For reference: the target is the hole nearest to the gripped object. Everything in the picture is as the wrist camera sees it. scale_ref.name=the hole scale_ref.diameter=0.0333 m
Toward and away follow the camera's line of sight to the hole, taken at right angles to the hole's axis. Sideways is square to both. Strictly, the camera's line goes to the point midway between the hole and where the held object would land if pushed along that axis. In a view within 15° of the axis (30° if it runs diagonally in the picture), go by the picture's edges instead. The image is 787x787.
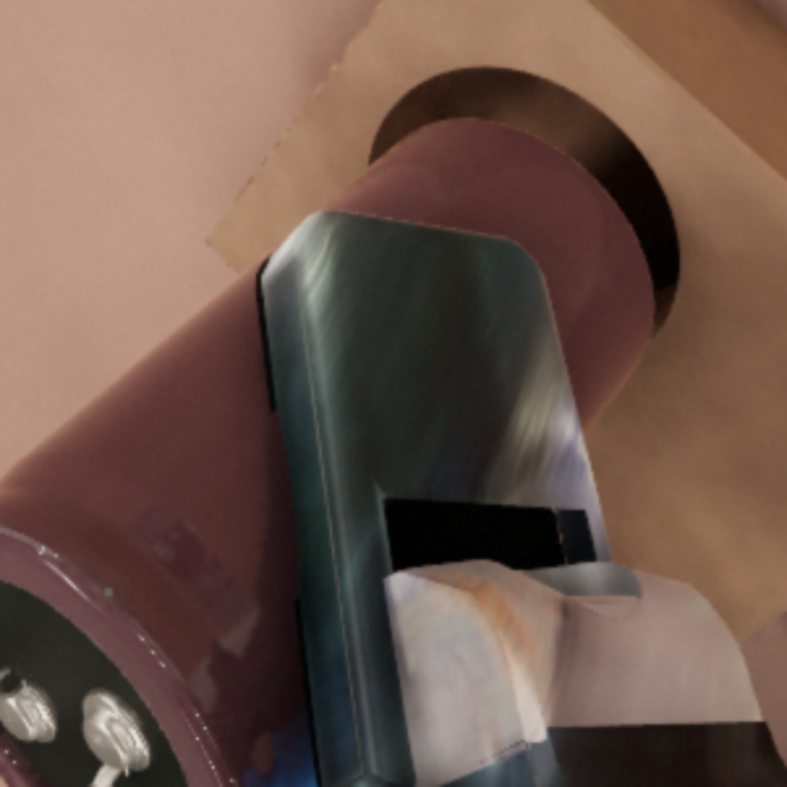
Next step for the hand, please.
Swing the gripped object's rear end 6.5 deg toward the viewer, pivoting on its leading end. Move the gripped object 1.7 mm to the left. Then slide it straight in.

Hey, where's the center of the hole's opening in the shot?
(513,225)

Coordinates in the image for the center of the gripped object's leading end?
(510,256)

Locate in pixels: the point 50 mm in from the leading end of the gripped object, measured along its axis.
(166,617)

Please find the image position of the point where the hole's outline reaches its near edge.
(612,120)

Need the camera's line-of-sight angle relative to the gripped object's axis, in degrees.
45.0 deg

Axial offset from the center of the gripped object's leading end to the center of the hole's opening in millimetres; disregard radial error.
3.6 mm

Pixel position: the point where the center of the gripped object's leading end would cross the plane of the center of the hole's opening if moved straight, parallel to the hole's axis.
(526,239)

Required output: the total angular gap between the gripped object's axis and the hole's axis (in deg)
6.5 deg
